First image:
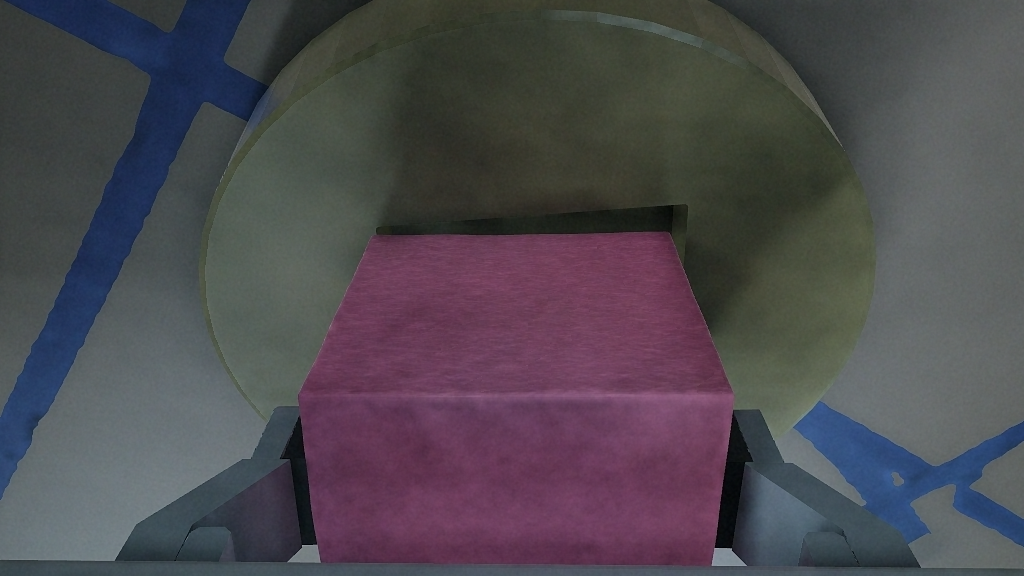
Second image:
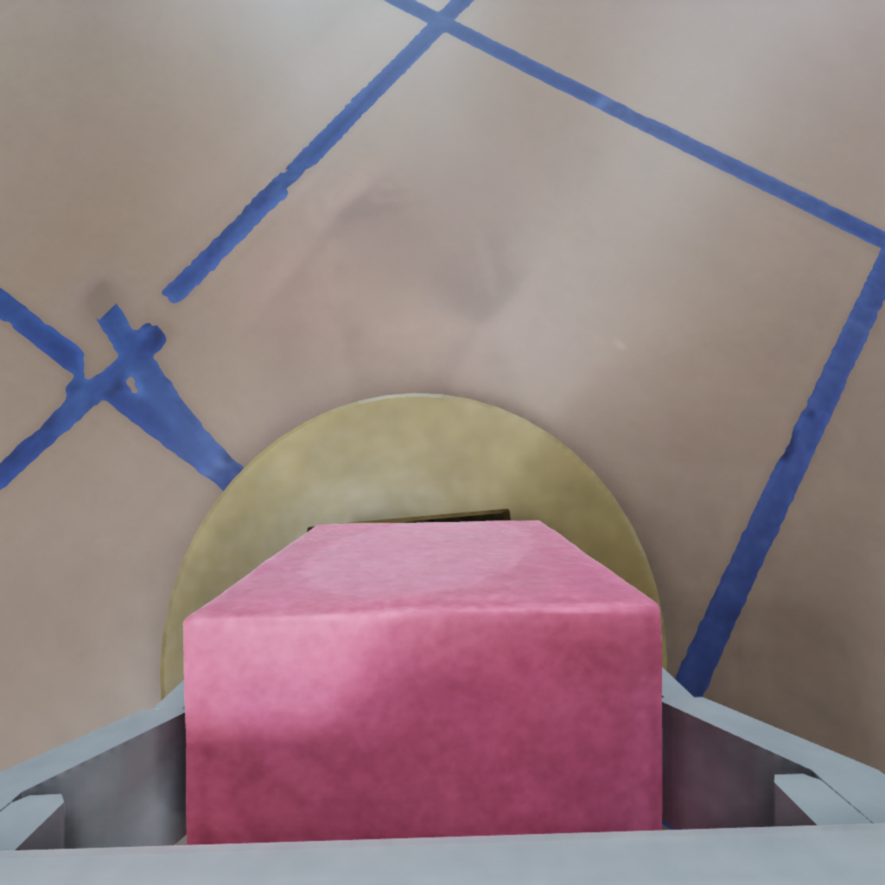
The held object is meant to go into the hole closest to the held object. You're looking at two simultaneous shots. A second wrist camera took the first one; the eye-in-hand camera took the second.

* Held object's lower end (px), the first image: (517, 362)
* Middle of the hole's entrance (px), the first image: (536, 330)
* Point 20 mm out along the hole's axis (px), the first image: (539, 399)
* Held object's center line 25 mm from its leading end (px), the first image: (517, 432)
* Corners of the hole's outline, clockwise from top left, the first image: (369, 225), (688, 204), (672, 416), (416, 431)
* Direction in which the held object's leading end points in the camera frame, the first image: [0.01, -0.44, 0.90]
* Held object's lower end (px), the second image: (429, 634)
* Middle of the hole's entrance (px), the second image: (415, 627)
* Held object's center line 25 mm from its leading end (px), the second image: (428, 691)
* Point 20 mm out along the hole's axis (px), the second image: (410, 641)
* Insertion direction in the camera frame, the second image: [-0.01, 0.26, 0.97]
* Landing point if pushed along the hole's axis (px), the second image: (430, 627)
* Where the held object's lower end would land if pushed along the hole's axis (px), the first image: (517, 330)
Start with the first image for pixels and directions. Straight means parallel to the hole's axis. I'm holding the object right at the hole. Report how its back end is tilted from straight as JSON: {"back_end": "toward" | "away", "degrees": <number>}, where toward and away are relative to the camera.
{"back_end": "toward", "degrees": 15}
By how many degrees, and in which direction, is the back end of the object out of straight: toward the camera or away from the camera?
15°, toward the camera
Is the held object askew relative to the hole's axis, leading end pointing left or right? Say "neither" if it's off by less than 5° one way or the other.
neither
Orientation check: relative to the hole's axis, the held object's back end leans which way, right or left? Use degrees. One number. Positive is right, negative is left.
0
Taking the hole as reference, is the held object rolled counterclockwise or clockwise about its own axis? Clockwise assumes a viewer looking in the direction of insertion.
Clockwise
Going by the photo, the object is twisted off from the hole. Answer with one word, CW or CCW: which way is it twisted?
CW
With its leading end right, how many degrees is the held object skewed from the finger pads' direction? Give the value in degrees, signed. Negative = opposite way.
0
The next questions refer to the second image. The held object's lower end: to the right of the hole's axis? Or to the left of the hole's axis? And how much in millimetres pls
4 mm right
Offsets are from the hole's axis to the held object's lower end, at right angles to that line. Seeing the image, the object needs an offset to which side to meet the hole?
The left
